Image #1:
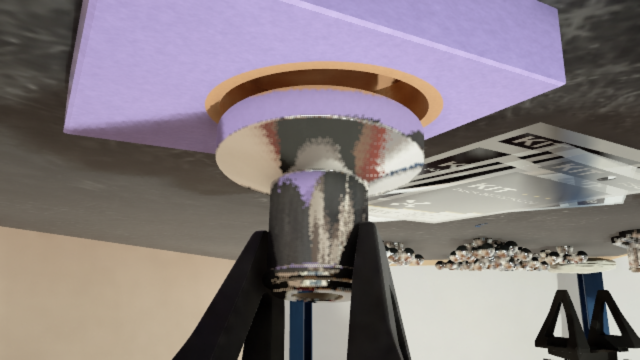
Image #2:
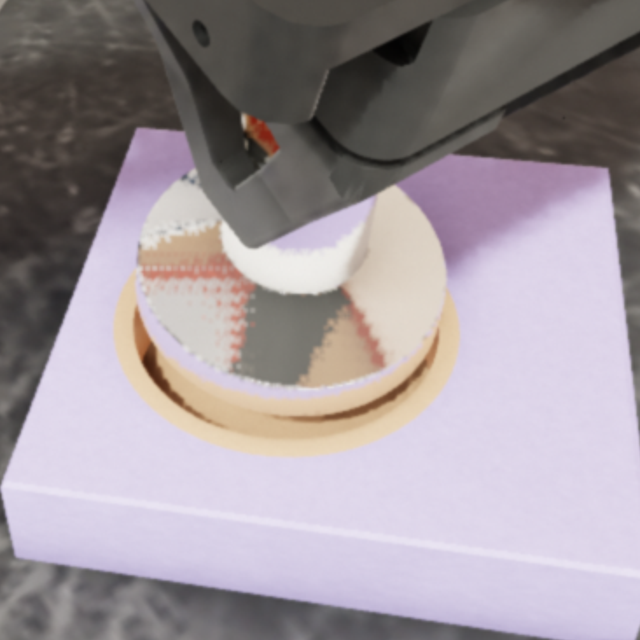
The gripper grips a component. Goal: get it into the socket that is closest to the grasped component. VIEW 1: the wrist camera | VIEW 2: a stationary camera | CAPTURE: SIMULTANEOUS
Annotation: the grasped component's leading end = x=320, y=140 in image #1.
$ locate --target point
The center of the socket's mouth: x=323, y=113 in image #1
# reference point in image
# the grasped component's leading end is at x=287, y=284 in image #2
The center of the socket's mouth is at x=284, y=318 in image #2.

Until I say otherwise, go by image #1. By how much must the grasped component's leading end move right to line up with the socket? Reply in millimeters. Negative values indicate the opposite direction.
1.0
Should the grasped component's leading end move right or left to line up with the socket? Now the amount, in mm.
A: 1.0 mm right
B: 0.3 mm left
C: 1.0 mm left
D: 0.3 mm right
A
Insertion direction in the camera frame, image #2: [0.04, 0.79, 0.62]
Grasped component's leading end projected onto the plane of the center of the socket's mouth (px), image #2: x=287, y=312
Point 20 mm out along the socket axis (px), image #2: x=285, y=239
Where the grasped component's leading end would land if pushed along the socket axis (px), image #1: x=320, y=115
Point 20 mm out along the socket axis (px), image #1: x=324, y=183
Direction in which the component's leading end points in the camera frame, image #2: [-0.03, 0.69, 0.73]
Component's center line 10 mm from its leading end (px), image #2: x=292, y=250
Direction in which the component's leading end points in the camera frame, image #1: [0.02, -0.93, 0.38]
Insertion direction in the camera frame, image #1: [0.00, -0.97, 0.22]
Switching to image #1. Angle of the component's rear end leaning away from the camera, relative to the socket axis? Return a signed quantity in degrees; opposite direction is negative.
-9
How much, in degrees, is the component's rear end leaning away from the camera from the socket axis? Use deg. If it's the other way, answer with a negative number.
-9
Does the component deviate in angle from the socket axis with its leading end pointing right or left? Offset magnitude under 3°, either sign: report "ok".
ok
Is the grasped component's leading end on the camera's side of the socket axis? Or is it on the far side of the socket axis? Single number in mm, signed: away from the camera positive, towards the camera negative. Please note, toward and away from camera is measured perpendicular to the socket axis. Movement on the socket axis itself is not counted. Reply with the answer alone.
1.2
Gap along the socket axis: 7.4 mm
